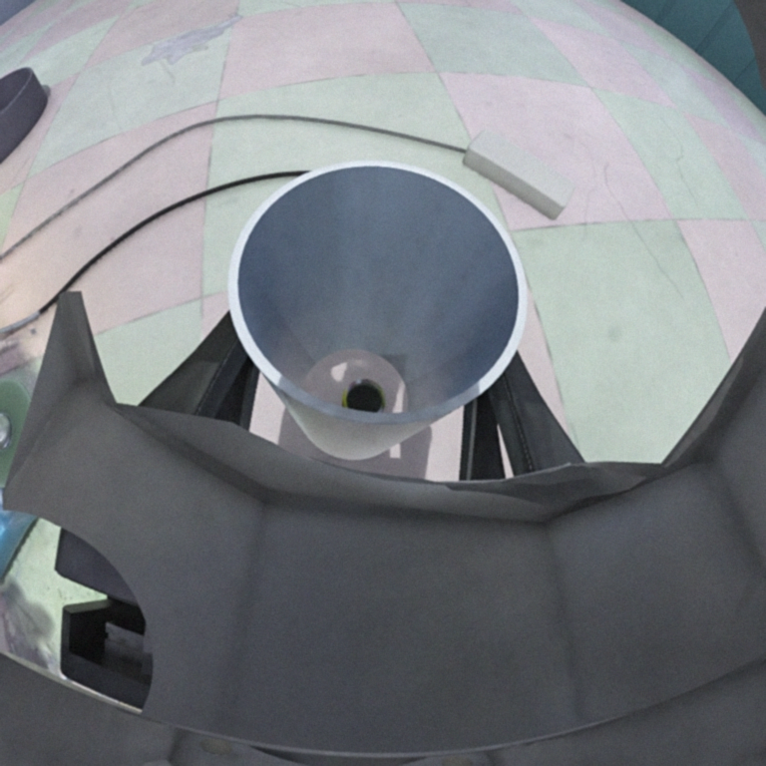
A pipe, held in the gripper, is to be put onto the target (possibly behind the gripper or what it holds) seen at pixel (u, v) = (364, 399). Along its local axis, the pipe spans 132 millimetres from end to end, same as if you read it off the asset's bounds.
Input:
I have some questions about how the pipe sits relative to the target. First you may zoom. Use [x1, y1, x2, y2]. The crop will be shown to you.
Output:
[270, 320, 470, 520]
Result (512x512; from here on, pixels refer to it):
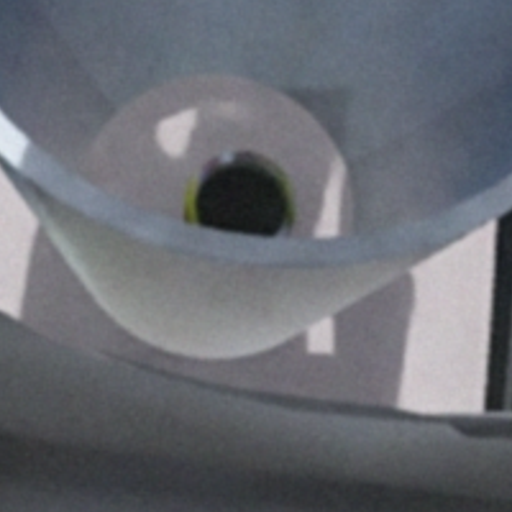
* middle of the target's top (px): (241,204)
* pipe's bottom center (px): (214,208)
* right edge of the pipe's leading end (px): (362,211)
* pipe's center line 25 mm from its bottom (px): (220,180)
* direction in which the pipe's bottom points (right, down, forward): [-0.11, 0.24, 0.96]
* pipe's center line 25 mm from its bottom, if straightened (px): (219,180)
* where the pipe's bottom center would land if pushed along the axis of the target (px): (214,210)
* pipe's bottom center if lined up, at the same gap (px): (241,202)
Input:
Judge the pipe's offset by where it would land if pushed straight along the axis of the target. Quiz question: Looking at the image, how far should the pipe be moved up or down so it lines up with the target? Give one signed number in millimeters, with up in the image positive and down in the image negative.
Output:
+1 mm
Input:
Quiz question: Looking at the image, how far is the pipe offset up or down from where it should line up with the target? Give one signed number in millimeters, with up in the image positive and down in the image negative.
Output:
-1 mm
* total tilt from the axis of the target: 1°
